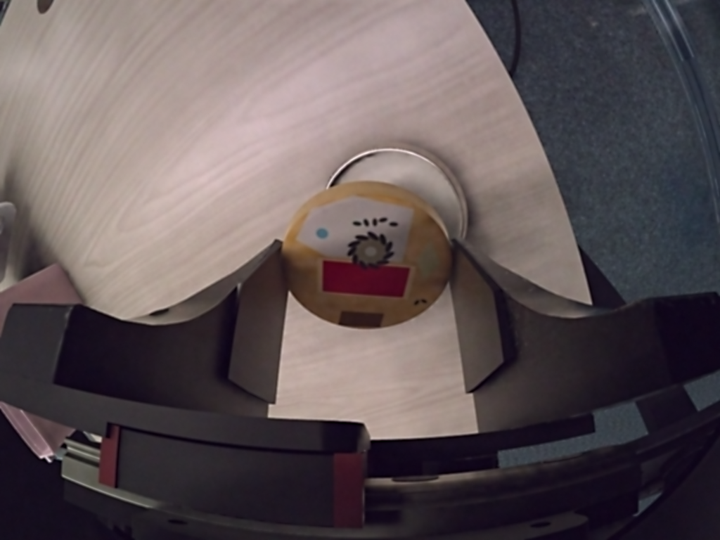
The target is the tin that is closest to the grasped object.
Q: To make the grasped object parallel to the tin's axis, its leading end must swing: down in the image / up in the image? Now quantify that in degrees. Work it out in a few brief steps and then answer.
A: Leading end at (366, 257)
10 mm back along its center line: (366, 272)
If it were straight, that would be at (360, 266)
The difference has a component of 5.8 px down in the image
At about 2.32 px/mm, that's 5.8 / 2.32 = 2.5 mm
Its rear end leans asin(2.5 / 10) = 14° that way, so its leading end points up in the image
Final answer: down, 14°
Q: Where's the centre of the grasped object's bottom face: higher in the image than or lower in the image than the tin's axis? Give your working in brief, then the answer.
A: Leading end at (366, 257), tin at (389, 221)
Gap along the axis ≈ 16.8 mm
Pushed straight on, it lands at (375, 244)
Its miss has a component of 23.5 px down in the image
Scale that way ≈ 2.1 px/mm
Offset = 23.5 / 2.1 = 11.2 mm
Final answer: lower
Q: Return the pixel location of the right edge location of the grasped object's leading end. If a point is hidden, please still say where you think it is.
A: (449, 254)
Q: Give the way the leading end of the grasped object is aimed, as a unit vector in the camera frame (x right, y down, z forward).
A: [0.02, -0.62, 0.78]
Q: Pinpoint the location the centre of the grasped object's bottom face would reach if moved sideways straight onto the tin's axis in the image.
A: (381, 233)
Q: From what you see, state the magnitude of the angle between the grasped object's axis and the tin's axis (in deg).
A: 20°
